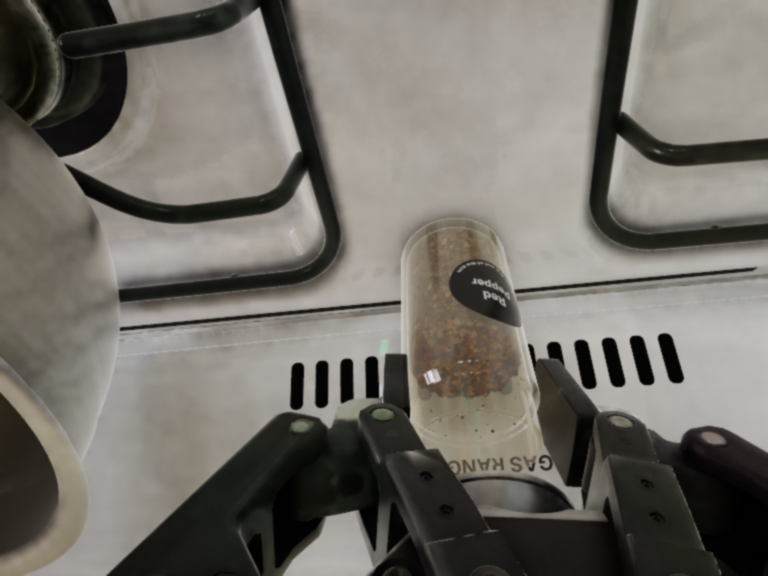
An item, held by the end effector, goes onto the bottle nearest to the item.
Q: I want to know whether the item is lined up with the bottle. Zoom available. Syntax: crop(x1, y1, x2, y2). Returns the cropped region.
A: crop(390, 326, 640, 576)
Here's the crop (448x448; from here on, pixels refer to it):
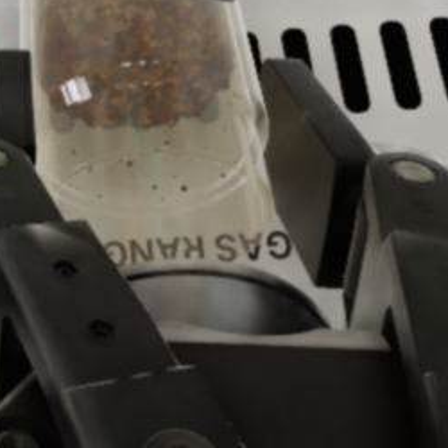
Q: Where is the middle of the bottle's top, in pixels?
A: (152, 221)
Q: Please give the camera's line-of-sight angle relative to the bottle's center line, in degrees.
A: 58
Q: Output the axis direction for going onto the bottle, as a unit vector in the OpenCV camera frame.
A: [0.02, -0.65, 0.76]
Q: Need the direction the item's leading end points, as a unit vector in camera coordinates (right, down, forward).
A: [0.02, -0.52, 0.85]
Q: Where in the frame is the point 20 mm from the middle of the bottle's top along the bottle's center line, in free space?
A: (167, 342)
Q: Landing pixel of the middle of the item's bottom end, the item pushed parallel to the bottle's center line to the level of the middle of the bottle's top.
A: (154, 221)
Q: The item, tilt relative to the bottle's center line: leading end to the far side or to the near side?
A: Far side
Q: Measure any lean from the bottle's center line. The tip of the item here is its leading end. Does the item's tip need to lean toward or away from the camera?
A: It needs to lean toward the camera.
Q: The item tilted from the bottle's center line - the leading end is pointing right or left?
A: Left
